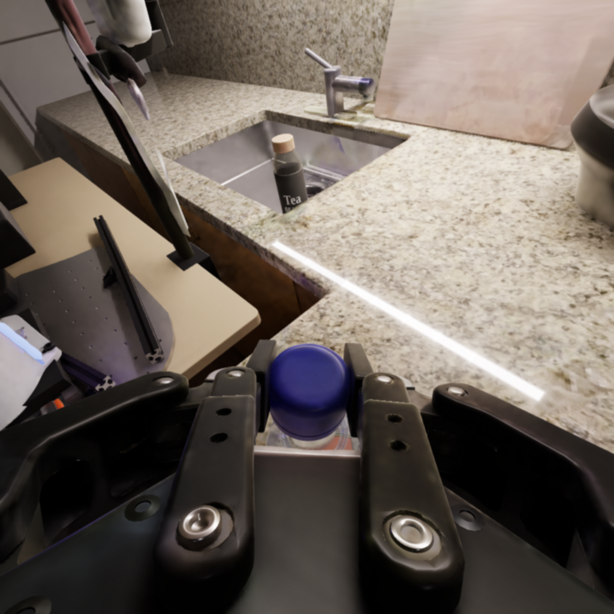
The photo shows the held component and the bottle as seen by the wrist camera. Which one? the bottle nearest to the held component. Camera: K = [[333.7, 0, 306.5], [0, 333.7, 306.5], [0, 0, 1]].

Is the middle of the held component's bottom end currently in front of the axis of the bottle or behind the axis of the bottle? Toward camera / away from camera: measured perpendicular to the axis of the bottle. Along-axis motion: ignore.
In front
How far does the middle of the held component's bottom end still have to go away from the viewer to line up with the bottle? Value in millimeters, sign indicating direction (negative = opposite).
2.6
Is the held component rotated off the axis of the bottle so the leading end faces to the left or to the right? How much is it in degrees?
9 deg left
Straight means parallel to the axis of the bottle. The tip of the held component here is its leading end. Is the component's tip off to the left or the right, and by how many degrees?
The left, 9°
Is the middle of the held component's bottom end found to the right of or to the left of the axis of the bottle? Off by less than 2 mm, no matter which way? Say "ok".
ok
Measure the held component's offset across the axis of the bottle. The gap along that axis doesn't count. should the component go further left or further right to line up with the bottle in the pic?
further left
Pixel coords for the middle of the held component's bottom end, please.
[307, 402]
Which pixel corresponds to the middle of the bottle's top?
[308, 413]
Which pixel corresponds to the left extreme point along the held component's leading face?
[270, 412]
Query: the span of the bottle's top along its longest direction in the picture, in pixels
58
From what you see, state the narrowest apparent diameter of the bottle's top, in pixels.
53
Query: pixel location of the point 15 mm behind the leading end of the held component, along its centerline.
[308, 383]
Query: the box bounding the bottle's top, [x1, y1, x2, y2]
[280, 388, 336, 442]
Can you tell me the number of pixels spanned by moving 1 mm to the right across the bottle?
2.3
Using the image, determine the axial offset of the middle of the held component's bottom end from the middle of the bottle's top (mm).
13.8
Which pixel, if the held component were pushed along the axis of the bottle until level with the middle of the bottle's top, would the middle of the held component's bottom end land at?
[312, 418]
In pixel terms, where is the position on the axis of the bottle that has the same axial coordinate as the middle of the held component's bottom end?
[303, 398]
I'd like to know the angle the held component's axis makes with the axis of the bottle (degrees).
10
